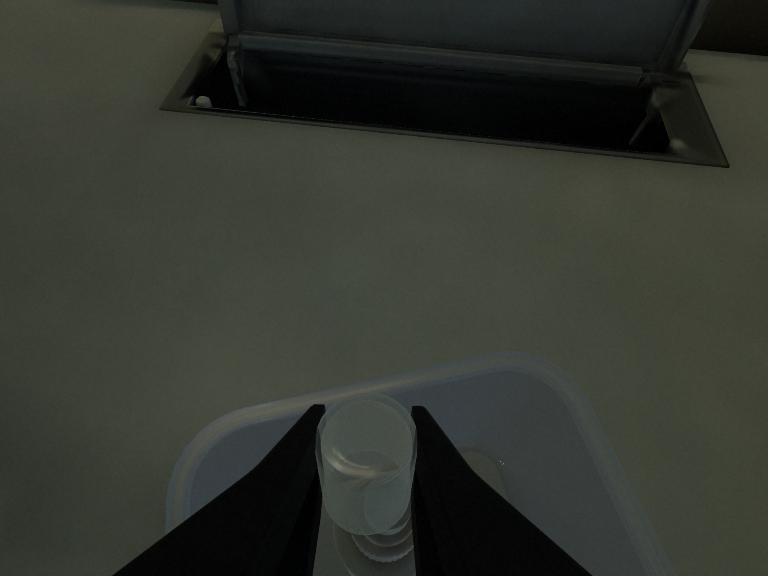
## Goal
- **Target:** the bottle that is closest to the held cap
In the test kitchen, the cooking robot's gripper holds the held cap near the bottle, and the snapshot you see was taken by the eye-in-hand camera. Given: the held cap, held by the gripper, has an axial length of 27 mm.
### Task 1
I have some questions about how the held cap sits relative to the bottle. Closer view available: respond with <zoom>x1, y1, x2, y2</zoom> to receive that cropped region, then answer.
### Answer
<zoom>310, 416, 470, 576</zoom>
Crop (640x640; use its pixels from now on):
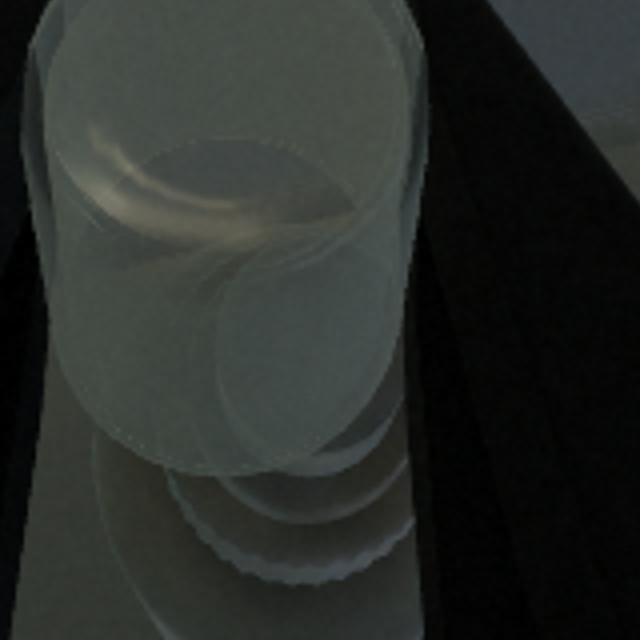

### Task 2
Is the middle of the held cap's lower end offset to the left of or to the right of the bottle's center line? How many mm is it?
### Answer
left, 5.9 mm

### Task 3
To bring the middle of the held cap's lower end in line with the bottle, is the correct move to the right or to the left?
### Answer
right

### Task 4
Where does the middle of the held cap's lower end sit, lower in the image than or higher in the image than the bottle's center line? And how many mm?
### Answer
higher, 0.2 mm

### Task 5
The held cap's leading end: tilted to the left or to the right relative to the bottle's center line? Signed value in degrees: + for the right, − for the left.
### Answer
0

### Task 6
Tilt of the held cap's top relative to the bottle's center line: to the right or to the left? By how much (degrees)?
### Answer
0 degrees

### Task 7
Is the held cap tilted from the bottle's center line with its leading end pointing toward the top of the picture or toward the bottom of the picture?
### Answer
down
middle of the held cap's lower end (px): (226, 291)
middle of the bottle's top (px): (315, 338)
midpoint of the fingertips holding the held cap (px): (232, 35)
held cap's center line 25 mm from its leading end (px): (227, 91)
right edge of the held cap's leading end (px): (402, 292)
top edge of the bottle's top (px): (314, 231)
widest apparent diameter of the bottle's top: 218 px
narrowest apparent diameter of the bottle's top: 198 px
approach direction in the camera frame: [-0.02, 0.56, 0.83]

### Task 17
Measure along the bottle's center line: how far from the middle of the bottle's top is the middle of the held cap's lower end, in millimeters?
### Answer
Can't tell exactly from nearly end-on: about 10 to 25 mm. A look from the side would help.
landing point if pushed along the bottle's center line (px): (227, 334)
